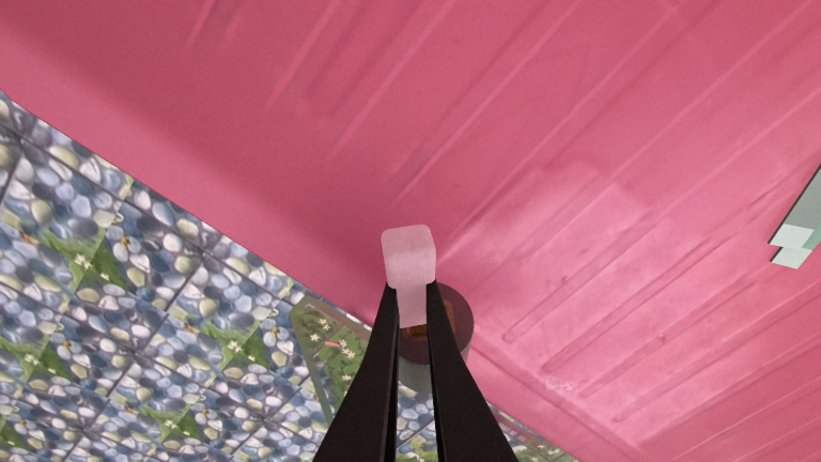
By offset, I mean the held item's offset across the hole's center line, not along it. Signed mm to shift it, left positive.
-6.8 mm

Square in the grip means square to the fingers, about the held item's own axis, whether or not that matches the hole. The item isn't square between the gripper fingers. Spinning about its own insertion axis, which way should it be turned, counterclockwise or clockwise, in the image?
clockwise

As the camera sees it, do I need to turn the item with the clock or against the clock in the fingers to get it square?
with

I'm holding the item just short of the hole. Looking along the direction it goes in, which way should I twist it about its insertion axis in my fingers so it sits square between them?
Clockwise

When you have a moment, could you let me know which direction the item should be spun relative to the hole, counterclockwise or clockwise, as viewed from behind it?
Clockwise

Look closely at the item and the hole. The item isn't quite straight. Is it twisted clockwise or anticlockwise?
anticlockwise
